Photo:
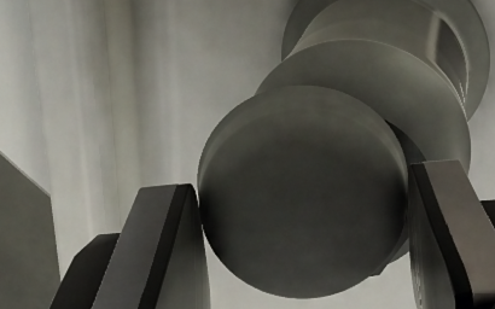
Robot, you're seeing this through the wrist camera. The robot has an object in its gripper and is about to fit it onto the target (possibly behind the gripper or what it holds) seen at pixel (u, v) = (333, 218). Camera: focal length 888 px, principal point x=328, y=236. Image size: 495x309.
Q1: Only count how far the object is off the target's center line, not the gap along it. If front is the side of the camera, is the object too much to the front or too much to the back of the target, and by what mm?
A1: Too much to the front, 7.2 mm.
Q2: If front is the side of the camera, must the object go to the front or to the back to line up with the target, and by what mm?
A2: To the back, 7.2 mm.
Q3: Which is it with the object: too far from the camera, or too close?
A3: Too close to the camera, 7.2 mm.
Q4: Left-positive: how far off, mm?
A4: 5.8 mm
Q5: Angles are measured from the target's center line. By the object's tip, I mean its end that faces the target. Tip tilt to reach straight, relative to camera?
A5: 7.3° toward the camera.
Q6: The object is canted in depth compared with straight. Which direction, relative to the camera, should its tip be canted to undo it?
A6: Toward the camera
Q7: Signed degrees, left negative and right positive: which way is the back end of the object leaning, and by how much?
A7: +9.8°
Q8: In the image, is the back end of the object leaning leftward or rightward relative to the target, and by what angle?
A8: Rightward, 9.8°
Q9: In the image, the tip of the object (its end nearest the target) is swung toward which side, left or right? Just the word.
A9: left
